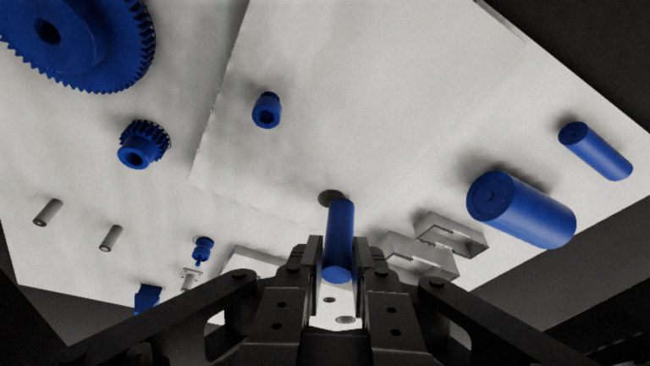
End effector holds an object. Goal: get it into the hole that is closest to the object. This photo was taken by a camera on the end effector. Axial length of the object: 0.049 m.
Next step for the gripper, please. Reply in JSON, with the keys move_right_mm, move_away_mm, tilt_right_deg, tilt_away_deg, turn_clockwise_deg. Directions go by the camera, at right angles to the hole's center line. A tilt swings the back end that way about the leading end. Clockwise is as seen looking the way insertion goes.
{"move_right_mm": -6.3, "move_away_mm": -4.4, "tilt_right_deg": 5, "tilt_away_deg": 4, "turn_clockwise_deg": 0}
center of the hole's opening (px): (331, 199)
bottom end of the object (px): (341, 206)
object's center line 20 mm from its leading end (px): (339, 231)
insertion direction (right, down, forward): [0.00, -0.69, 0.72]
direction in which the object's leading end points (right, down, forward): [0.10, -0.64, 0.76]
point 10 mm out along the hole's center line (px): (331, 211)
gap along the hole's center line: 2.5 mm
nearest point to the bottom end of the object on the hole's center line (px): (331, 202)
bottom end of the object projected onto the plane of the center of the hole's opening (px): (341, 203)
